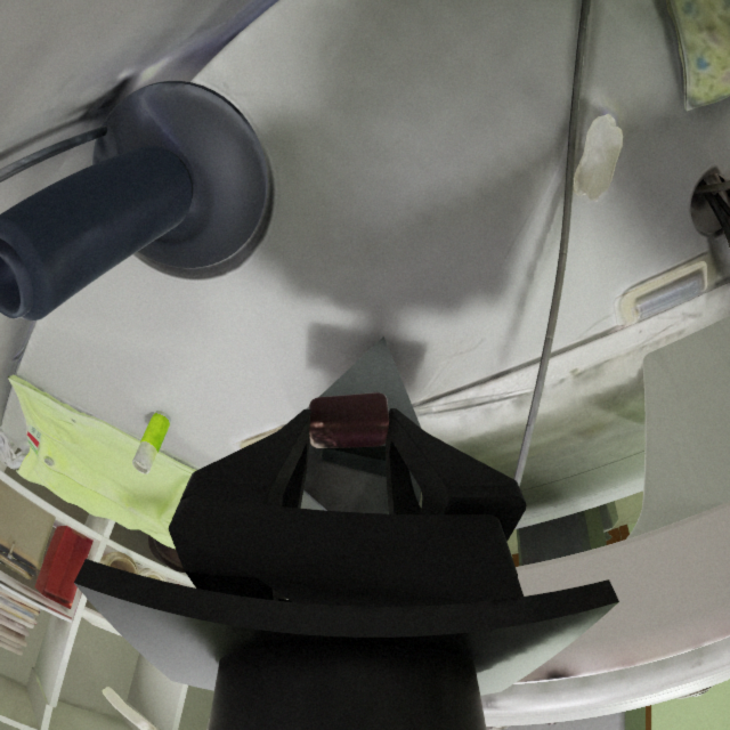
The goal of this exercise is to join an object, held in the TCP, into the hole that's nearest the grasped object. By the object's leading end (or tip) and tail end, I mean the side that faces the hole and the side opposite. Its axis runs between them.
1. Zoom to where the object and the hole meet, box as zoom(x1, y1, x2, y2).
zoom(270, 310, 470, 510)
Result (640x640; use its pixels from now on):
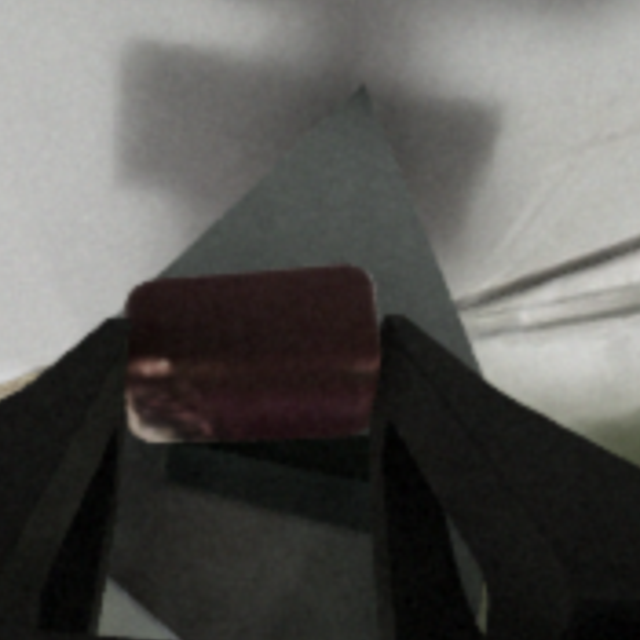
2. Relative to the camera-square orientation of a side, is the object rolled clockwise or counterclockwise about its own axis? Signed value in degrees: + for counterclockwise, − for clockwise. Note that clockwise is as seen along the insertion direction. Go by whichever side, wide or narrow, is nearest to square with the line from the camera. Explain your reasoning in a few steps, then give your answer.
Across its leading end, its midline runs from [135, 403] to [364, 392]
Square to the camera, that would run from [135, 414] to [362, 381]
So it's rolled about 6° clockwise
So: -6
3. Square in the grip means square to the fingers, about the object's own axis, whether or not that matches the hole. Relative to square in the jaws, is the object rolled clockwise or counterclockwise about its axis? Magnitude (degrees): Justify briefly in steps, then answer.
Across its leading end, its midline runs from [135, 403] to [364, 392]
Square in the fingers, that would run from [135, 396] to [364, 399]
So it's rolled about 4° counterclockwise
So: counterclockwise, 4°
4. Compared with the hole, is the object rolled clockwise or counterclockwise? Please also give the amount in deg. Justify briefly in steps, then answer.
Across its leading end, its midline runs from [135, 403] to [364, 392]
Matched to the hole, that would run from [138, 381] to [363, 415]
So it's rolled about 13° counterclockwise
So: counterclockwise, 13°
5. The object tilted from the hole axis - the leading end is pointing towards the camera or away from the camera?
away
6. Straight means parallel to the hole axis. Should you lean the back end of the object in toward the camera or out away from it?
away
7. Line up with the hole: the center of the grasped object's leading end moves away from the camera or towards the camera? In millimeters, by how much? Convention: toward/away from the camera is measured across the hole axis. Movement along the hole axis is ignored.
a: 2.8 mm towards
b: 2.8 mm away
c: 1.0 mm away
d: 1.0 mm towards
d
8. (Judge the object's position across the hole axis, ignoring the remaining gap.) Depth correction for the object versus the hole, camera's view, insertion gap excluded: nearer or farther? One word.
nearer
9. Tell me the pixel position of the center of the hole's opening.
[283, 464]
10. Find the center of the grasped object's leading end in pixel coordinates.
[249, 398]
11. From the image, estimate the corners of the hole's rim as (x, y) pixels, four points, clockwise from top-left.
[179, 392], [405, 444], [391, 538], [153, 484]
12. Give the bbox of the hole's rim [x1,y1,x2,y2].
[153, 392, 405, 538]
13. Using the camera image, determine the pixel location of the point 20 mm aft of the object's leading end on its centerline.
[238, 325]
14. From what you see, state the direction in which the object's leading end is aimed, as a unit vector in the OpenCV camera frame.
[0.03, 0.60, 0.80]
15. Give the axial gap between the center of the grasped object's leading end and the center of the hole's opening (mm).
12.8 mm
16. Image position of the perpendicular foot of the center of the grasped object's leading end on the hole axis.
[296, 416]
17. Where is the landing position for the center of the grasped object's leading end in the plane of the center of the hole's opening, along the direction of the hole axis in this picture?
[238, 447]
